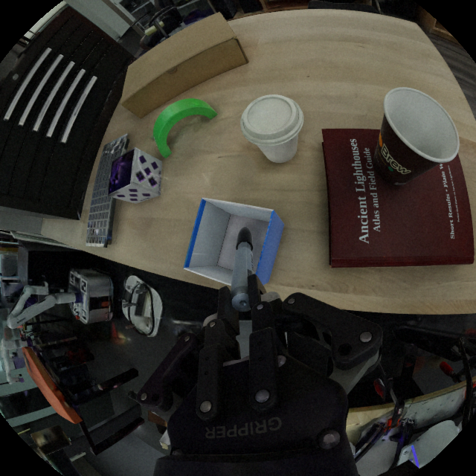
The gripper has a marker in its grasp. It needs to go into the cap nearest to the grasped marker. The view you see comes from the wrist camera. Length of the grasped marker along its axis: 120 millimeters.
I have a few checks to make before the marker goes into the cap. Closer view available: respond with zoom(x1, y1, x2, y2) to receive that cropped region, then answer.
zoom(200, 210, 300, 310)
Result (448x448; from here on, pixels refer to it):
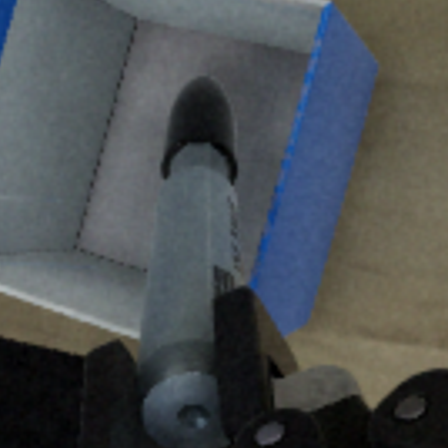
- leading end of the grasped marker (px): [198, 169]
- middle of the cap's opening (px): [199, 171]
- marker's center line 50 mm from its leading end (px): [197, 245]
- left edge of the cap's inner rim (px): [168, 169]
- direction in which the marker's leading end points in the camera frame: [0.03, -0.31, 0.95]
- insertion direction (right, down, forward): [0.06, -0.49, 0.87]
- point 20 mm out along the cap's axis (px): [197, 210]
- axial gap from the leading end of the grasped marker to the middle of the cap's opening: 3 mm
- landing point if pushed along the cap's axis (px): [199, 163]
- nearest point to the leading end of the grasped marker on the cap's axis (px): [199, 177]
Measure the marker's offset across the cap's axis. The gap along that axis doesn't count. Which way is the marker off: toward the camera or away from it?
Toward the camera, 3 mm.
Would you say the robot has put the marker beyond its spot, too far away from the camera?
No
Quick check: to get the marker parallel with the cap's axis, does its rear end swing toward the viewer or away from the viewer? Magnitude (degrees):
away, 11 degrees
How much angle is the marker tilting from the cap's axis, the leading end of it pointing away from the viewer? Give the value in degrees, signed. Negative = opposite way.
+11
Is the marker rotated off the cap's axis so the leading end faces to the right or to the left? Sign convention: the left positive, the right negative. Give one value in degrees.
+1
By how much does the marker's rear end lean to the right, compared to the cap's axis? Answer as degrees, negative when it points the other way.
+1
